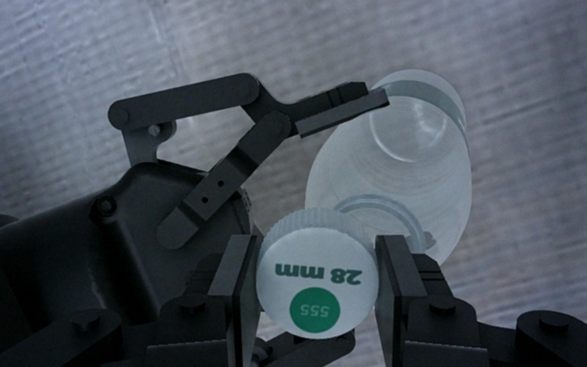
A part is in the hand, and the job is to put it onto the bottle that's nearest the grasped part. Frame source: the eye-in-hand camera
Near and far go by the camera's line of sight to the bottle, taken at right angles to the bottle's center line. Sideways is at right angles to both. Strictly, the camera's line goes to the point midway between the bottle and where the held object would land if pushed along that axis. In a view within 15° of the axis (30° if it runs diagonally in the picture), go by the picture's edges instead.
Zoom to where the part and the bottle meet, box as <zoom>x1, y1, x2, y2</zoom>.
<zoom>170, 77, 460, 367</zoom>
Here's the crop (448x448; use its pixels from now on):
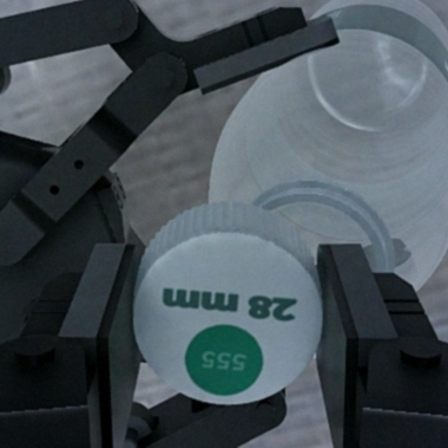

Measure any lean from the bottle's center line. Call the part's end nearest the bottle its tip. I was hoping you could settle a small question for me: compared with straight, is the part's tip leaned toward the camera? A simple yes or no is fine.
No

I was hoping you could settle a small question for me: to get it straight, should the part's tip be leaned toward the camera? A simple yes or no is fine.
Yes

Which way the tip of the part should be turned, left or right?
It should be turned to the right.

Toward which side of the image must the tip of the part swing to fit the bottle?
Right

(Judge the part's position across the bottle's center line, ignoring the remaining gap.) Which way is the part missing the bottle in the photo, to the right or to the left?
It's missing it to the left.

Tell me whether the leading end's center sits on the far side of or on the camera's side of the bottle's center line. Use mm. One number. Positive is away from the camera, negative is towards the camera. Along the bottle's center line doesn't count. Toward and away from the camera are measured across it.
-1
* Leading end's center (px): (227, 287)
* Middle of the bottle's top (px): (300, 292)
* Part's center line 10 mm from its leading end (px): (227, 311)
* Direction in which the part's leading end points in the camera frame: [0.03, -0.26, 0.96]
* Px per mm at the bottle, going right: 5.6
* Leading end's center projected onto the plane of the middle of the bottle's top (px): (240, 262)
